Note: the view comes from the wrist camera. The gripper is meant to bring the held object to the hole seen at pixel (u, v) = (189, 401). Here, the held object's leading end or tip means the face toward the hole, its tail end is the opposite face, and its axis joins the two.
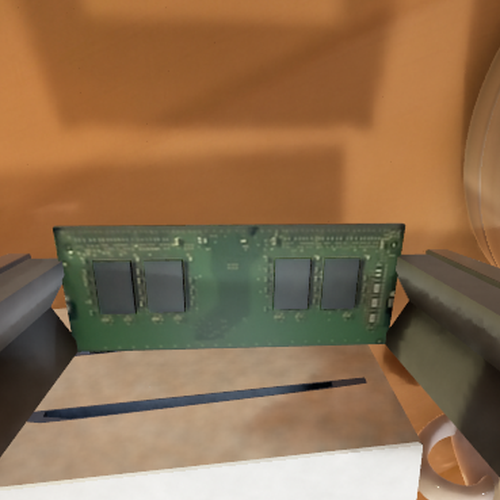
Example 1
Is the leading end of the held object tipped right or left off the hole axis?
left

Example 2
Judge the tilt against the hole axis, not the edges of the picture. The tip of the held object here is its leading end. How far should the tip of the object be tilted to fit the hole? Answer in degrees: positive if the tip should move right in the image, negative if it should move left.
+5°

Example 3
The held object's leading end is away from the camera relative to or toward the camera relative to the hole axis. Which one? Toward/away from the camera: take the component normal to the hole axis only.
toward

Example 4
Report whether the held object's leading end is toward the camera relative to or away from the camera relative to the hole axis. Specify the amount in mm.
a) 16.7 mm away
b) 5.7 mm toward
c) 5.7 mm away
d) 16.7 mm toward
b

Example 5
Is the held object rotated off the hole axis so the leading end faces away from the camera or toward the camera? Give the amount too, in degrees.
0°
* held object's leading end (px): (234, 347)
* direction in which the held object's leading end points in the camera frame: [-0.01, 0.90, 0.44]
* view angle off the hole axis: 53°
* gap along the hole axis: 17.3 mm
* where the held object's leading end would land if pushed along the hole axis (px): (241, 407)
